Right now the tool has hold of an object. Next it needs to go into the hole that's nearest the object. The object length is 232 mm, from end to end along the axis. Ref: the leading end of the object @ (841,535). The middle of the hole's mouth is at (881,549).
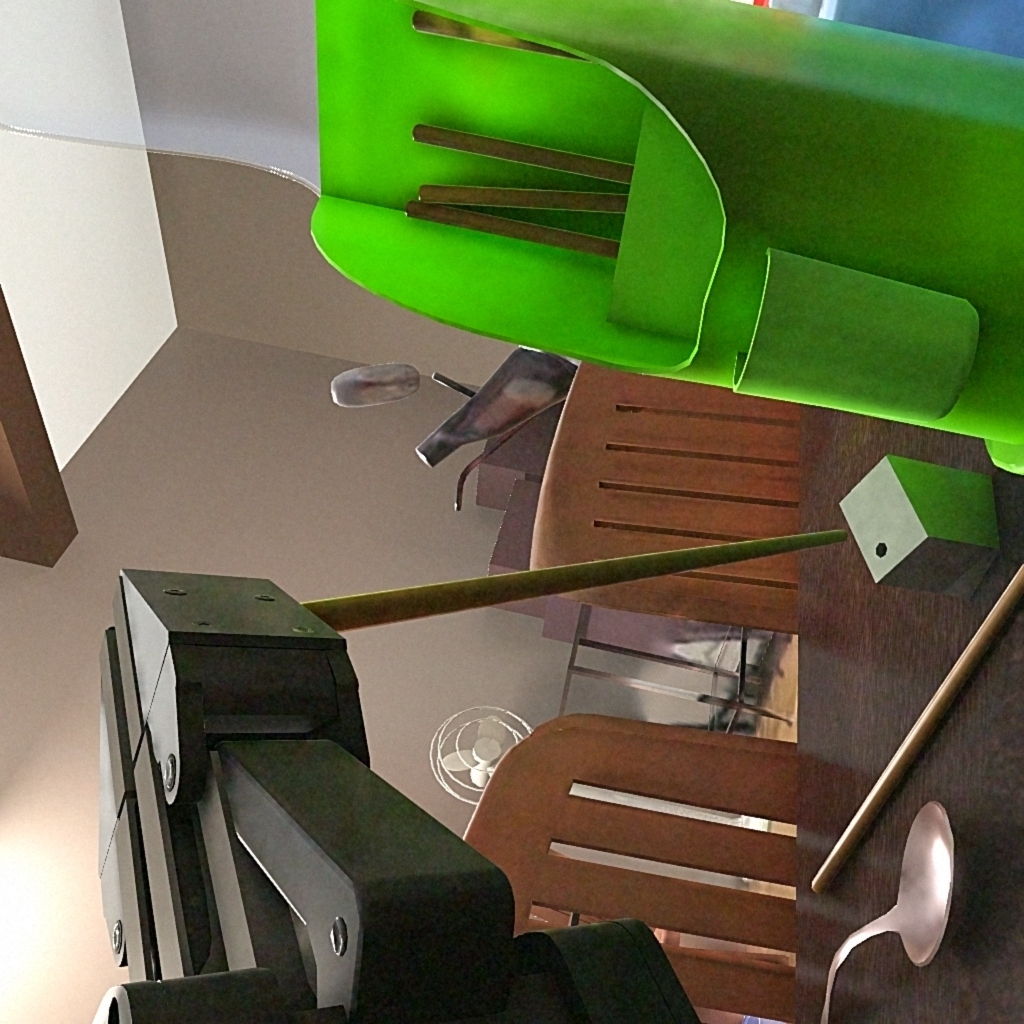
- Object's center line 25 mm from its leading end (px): (804,541)
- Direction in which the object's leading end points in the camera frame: [0.71, -0.06, 0.70]
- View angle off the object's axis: 28 degrees
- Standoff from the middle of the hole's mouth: 2.43 cm
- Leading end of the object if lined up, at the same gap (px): (827,541)
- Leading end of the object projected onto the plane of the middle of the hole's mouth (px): (895,544)

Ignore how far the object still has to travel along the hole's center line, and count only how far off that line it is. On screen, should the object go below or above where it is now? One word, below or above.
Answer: below

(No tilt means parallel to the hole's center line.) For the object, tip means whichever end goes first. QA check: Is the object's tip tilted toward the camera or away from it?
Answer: The tip is tilted 22° away from the camera.

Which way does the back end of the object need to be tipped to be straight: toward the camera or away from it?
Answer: The back end needs to be tipped away from the camera.

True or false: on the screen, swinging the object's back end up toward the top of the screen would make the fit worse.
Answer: False

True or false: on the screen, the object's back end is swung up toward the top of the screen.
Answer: False

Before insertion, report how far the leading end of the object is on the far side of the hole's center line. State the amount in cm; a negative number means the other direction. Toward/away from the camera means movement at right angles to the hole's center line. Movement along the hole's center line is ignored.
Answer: -0.63
